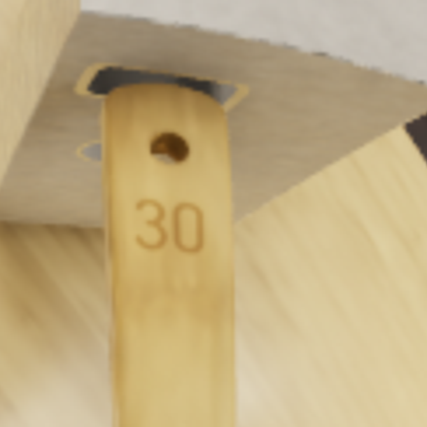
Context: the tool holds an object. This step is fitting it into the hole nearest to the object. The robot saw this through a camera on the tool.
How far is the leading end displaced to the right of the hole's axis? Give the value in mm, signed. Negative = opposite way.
-0.2

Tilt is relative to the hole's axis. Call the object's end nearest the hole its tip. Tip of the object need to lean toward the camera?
Yes

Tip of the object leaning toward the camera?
No

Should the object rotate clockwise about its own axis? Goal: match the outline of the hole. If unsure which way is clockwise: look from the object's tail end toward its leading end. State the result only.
yes
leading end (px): [161, 91]
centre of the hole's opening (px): [162, 88]
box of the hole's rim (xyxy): [84, 65, 242, 110]
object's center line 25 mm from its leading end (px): [166, 192]
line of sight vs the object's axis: 57°
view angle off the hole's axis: 65°
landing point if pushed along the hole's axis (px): [161, 81]
